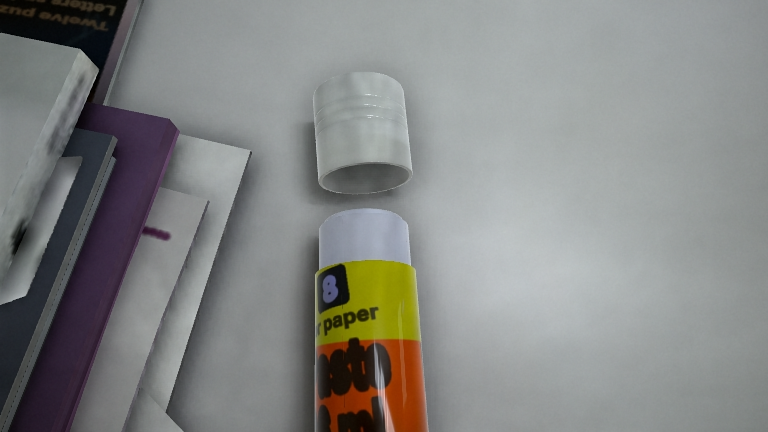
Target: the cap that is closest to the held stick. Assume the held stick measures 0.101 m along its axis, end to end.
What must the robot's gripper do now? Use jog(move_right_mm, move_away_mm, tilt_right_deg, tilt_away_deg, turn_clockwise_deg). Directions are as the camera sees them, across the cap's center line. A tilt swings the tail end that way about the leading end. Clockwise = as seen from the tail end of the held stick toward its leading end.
jog(1.9, -2.0, 2, 7, 0)
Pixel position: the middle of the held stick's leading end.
[363, 222]
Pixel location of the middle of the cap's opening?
[365, 179]
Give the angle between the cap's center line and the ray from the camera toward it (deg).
71°
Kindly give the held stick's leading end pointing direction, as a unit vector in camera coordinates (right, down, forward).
[-0.05, -0.93, 0.37]
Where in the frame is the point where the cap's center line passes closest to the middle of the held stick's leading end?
[369, 220]
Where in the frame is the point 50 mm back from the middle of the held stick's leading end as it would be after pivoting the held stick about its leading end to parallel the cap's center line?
[378, 397]
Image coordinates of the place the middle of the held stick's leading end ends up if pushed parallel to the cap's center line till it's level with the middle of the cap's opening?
[360, 182]
